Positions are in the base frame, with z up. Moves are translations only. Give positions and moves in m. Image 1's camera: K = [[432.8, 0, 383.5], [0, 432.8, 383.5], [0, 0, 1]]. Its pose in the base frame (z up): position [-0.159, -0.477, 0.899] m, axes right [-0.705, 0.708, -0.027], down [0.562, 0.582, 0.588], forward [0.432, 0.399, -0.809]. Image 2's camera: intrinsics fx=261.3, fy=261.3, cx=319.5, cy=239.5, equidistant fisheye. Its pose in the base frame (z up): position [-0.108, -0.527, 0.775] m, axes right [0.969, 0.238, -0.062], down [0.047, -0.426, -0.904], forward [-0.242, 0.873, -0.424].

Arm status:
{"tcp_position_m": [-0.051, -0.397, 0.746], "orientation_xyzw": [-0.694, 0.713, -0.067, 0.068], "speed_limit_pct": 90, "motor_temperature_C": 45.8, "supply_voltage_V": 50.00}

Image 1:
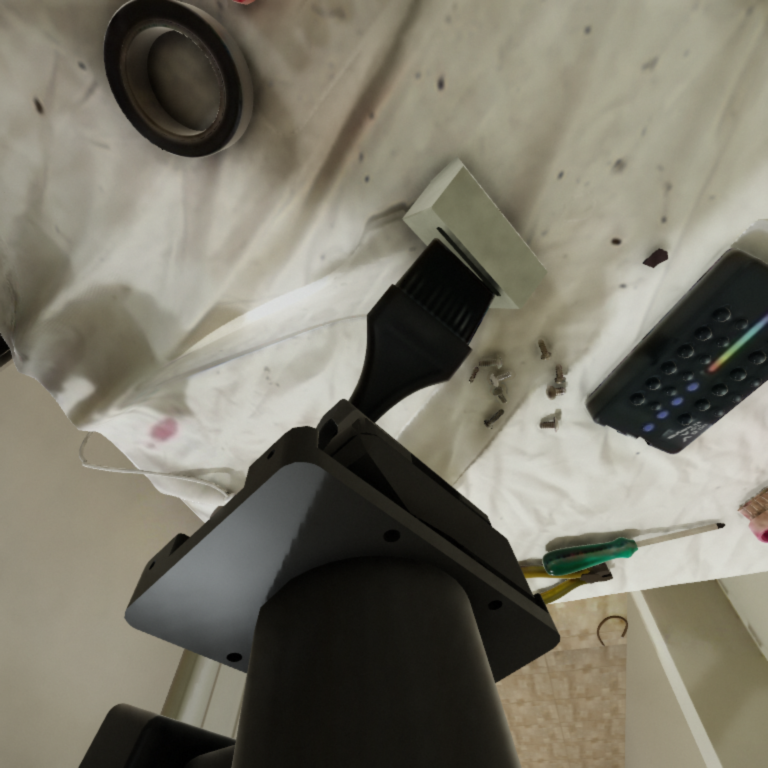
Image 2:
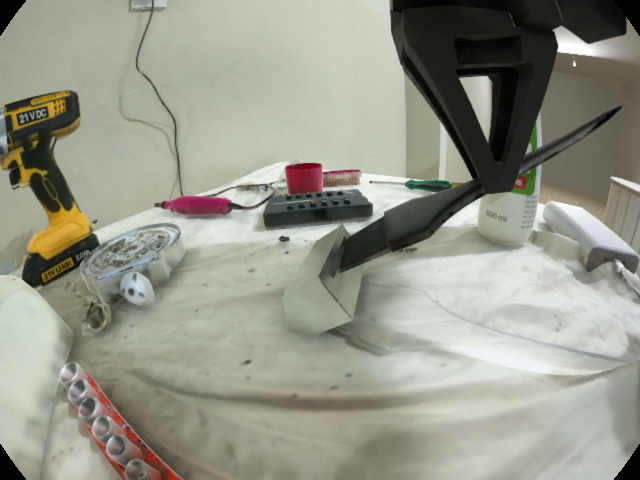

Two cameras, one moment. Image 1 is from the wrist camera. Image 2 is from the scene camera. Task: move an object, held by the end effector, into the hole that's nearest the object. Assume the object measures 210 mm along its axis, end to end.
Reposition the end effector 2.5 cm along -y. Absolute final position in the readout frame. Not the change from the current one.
[-0.051, -0.422, 0.746]

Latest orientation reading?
[-0.694, 0.713, -0.067, 0.068]
